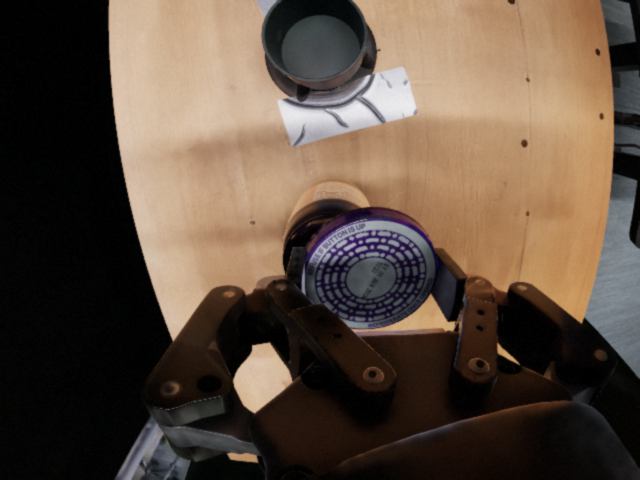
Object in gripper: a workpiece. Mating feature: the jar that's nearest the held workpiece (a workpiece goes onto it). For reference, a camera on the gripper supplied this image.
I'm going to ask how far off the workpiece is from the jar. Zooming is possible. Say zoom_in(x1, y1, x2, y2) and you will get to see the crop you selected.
zoom_in(220, 110, 490, 380)
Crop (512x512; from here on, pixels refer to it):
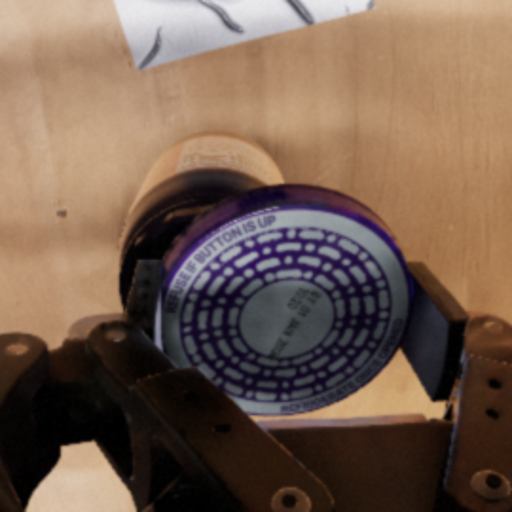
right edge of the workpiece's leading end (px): (405, 288)
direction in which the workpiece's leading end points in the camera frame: [-0.01, -0.48, 0.88]
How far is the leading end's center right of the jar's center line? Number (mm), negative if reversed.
21
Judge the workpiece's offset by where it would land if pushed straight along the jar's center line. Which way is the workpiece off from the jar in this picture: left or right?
right
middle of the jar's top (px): (210, 299)
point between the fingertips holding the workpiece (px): (275, 286)
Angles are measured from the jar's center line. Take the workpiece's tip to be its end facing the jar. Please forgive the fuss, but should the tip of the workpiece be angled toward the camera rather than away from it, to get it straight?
No
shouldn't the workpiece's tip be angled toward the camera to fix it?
no
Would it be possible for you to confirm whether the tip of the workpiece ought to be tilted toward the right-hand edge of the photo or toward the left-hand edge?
It ought to be tilted toward the right-hand edge.
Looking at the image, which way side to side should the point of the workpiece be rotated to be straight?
Right
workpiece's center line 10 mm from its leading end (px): (288, 324)
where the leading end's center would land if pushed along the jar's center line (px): (272, 254)
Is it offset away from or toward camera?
Toward
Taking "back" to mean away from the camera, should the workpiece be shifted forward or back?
back
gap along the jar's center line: 35 mm
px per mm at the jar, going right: 3.1
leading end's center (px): (282, 302)
